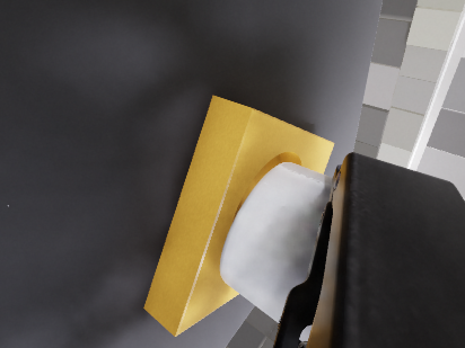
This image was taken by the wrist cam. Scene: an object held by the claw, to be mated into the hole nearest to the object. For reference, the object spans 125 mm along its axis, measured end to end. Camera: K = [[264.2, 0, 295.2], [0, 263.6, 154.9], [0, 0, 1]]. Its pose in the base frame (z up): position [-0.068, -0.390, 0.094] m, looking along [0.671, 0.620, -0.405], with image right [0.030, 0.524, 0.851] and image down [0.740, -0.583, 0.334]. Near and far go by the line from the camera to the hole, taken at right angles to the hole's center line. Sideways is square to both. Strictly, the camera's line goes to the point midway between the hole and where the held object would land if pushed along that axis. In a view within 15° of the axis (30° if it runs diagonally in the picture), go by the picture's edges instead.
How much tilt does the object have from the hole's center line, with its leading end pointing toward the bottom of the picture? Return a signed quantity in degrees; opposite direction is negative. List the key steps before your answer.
Leading end at [261, 218]
30 mm back along its center line: [310, 244]
If it were straight, that would be at [308, 244]
The difference has a component of 0.3 px toward the bottom of the picture
At about 2.04 px/mm, that's 0.3 / 2.04 = 0.1 mm
Its back end leans asin(0.1 / 30) = 0° that way
=> 0
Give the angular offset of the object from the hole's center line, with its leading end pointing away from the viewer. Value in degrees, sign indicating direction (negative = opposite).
-7
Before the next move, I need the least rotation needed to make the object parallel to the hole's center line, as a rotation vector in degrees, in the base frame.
[3, -7, 0]
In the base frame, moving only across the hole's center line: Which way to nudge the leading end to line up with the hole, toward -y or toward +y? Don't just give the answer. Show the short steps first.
Move toward the bottom of the picture ≈ -8.8 mm, along [0.47, -0.88, 0.00]
Move away from the viewer ≈ 19.3 mm, along [0.88, 0.47, 0.00]
y: -8.8 × -0.88 + 19.3 × 0.47 = 16.8 mm
=> +y
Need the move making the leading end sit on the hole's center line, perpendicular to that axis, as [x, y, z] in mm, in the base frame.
[12.9, 16.8, 0.0]
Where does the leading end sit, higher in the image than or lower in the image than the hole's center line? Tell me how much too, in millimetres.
8.8 mm lower
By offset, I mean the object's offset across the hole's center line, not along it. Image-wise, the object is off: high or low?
Low
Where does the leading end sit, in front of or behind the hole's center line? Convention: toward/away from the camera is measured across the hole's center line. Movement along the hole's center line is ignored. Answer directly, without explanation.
in front
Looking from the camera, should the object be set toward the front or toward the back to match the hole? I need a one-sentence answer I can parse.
It should be set toward the back.
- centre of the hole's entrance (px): [271, 206]
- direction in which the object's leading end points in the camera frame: [-0.88, -0.38, 0.29]
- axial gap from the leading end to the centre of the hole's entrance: 6.2 mm
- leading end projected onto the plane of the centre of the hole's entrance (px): [252, 213]
